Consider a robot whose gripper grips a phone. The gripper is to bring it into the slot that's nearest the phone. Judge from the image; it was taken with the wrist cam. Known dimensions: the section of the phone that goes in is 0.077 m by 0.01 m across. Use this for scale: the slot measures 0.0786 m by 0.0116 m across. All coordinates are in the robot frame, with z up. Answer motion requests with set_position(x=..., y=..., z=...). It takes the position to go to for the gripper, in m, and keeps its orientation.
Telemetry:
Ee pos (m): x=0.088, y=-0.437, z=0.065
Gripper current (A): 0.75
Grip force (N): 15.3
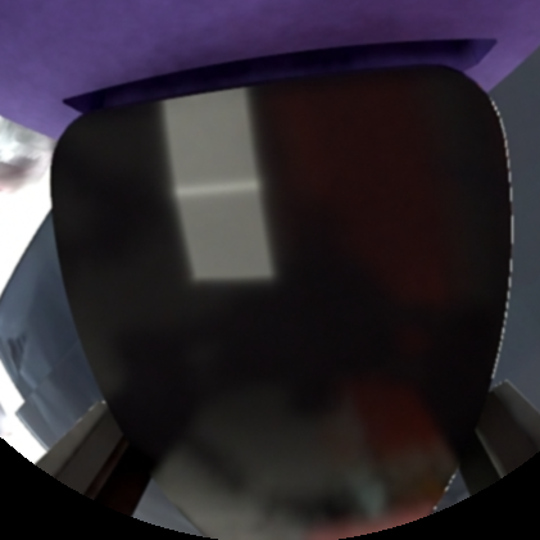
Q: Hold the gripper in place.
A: set_position(x=0.088, y=-0.437, z=0.065)
